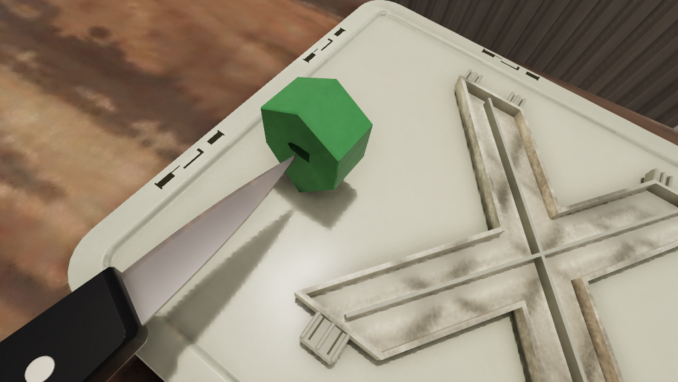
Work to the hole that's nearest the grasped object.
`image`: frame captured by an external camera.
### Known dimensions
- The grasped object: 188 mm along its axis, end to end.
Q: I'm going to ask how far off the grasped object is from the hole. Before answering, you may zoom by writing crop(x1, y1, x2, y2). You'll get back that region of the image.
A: crop(220, 100, 330, 210)
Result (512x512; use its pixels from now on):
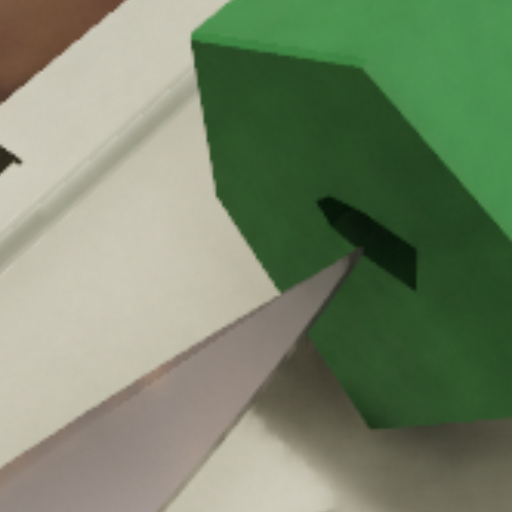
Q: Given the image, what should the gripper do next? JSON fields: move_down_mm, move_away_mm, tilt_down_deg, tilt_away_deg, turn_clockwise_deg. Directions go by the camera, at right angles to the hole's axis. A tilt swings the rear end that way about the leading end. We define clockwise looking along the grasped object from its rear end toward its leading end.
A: {"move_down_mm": -0.6, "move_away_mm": -0.8, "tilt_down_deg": 3, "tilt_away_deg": 3, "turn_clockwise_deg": 0}
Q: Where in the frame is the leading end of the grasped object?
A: [361, 251]
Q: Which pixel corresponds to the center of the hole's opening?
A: [365, 235]
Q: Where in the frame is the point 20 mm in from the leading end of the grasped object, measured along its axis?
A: [181, 404]
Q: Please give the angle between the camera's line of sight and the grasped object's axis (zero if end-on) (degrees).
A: 61.8
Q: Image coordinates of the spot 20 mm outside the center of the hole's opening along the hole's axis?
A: [193, 402]
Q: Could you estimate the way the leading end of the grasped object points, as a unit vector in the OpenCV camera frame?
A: [0.61, -0.63, 0.49]
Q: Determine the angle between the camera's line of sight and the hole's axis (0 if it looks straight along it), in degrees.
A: 64.3
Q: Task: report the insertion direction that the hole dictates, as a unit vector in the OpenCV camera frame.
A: [0.59, -0.68, 0.43]
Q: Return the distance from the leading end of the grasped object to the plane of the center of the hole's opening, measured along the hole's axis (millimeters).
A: 1
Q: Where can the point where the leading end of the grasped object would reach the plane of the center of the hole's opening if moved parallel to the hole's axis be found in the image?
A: [368, 244]
